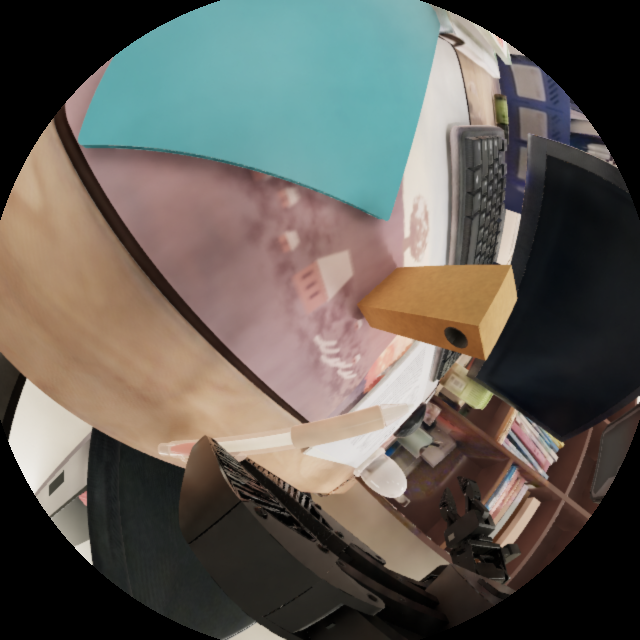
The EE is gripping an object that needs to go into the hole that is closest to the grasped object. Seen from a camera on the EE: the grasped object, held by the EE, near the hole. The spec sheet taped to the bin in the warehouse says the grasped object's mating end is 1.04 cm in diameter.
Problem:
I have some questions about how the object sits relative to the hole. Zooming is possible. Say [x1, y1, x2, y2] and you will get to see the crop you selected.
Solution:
[300, 280, 510, 490]
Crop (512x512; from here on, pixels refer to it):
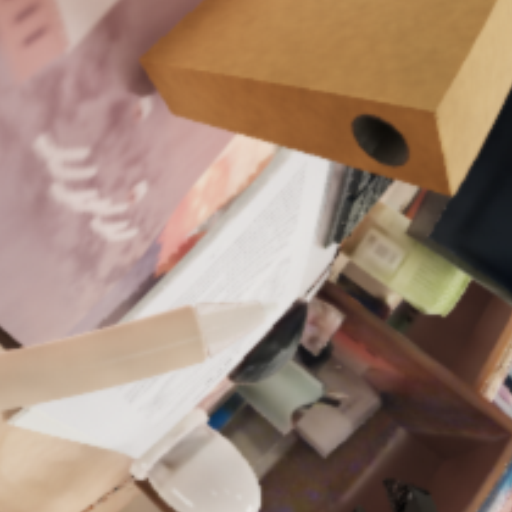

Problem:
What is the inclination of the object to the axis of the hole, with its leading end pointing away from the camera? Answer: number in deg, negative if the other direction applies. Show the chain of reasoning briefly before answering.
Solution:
If it were straight, the object would be seen about 76° from end-on
It's seen about 79° from end-on
Its rear end leans 79 - 76 = 3° away from the camera, so its leading end points towards the camera
Answer: -3

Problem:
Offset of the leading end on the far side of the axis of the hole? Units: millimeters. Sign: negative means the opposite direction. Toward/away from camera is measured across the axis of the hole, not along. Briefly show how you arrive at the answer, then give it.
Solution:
Leading end at (277, 306), hole at (380, 141)
Gap along the axis ≈ 35.2 mm
Pushed straight in, it lands at (389, 162)
Its miss has a component of 11.0 px away from the camera
Scale that way ≈ 2.88 px/mm
Offset = 11.0 / 2.88 = 3.8 mm
Answer: 3.8
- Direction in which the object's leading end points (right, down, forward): [0.95, -0.30, -0.09]
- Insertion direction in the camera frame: [0.74, -0.64, 0.22]
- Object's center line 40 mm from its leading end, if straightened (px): (102, 477)
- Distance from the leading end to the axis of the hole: 5.4 mm
